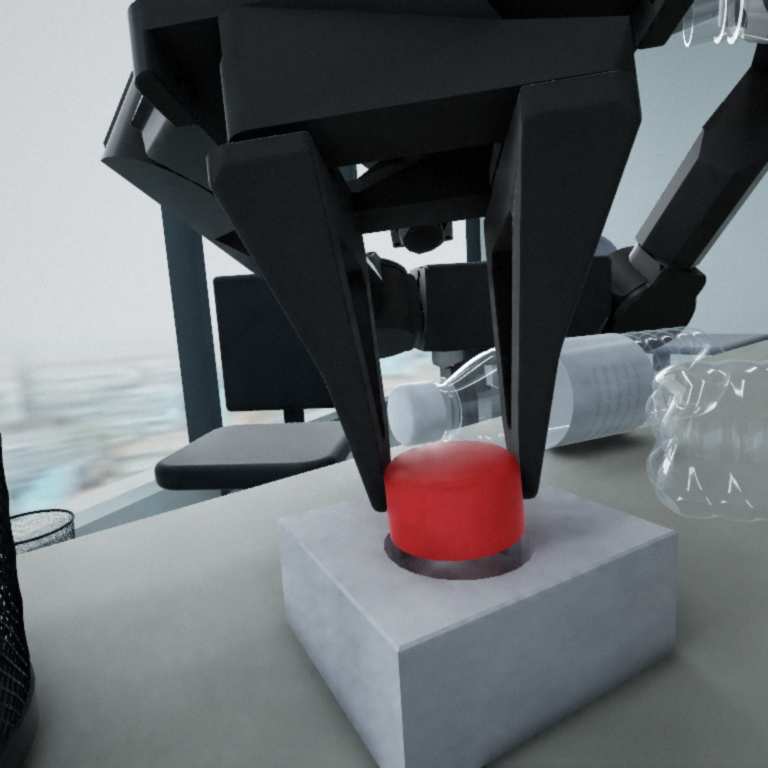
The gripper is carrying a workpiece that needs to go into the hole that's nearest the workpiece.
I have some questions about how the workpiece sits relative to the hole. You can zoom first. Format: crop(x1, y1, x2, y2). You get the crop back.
crop(340, 400, 600, 660)
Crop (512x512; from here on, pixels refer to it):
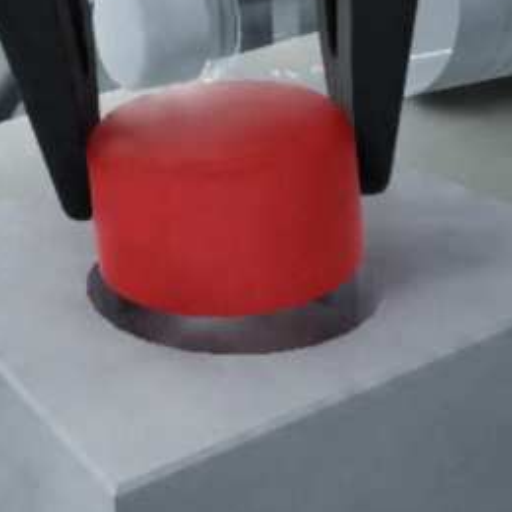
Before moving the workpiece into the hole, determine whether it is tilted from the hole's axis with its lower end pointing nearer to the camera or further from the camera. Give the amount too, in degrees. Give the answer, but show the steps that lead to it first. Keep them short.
Lower end at (229, 248)
10 mm back along its center line: (220, 166)
If it were straight, that would be at (225, 165)
The difference has a component of 0.9 px nearer to the camera
At about 3.05 px/mm, that's 0.9 / 3.05 = 0.3 mm
Its back end leans asin(0.3 / 10) = 2° that way, so its lower end points further from the camera
So: further, 2 degrees
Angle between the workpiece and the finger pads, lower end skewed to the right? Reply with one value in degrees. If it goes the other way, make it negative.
0
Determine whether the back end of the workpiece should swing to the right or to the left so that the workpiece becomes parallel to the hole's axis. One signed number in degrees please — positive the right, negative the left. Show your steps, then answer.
Lower end at (229, 248)
10 mm back along its center line: (220, 166)
If it were straight, that would be at (225, 165)
The difference has a component of 5.3 px to the left
At about 8.9 px/mm, that's 5.3 / 8.9 = 0.6 mm
Its back end leans asin(0.6 / 10) = 3° that way, so its lower end points to the right
So: 3
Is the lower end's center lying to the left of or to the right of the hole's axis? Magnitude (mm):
left, 0.2 mm
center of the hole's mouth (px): (232, 277)
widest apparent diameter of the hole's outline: 298 px
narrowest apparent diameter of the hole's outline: 136 px
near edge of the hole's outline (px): (235, 355)
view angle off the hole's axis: 64 degrees
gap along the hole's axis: 3.3 mm
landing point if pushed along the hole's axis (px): (230, 275)
